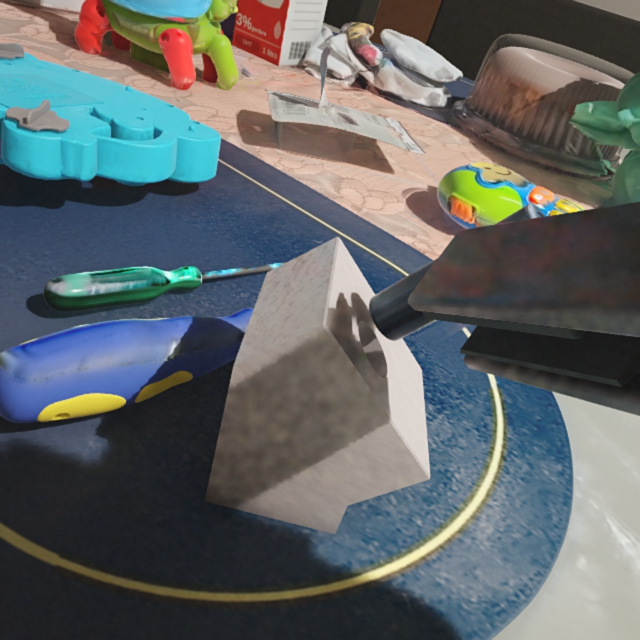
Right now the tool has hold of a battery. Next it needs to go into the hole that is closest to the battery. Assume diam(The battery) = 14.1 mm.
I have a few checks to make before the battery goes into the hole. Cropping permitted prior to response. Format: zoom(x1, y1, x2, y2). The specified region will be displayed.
zoom(300, 220, 480, 400)
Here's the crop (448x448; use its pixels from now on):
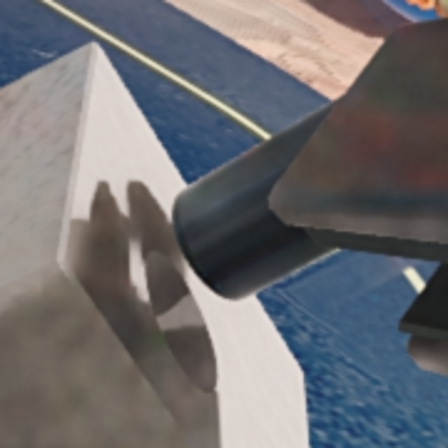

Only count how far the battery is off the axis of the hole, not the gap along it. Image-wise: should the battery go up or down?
Down

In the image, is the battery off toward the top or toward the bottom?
Top

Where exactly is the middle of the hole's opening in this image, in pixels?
(182, 321)

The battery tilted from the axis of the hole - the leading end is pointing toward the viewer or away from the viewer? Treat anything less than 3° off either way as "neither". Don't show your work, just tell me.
away

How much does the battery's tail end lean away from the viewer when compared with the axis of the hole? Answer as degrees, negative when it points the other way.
-13.8

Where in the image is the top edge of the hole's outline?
(151, 251)

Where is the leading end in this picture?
(209, 246)

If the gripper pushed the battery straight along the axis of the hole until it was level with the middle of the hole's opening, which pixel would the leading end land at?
(158, 268)

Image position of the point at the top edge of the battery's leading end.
(180, 191)

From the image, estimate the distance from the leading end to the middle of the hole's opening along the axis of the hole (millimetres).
6.4

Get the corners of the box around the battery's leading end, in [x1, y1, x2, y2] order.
[167, 190, 248, 303]

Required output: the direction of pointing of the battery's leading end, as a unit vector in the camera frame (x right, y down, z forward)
[-0.71, 0.43, 0.56]

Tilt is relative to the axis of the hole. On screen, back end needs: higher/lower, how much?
Lower, 4.6°
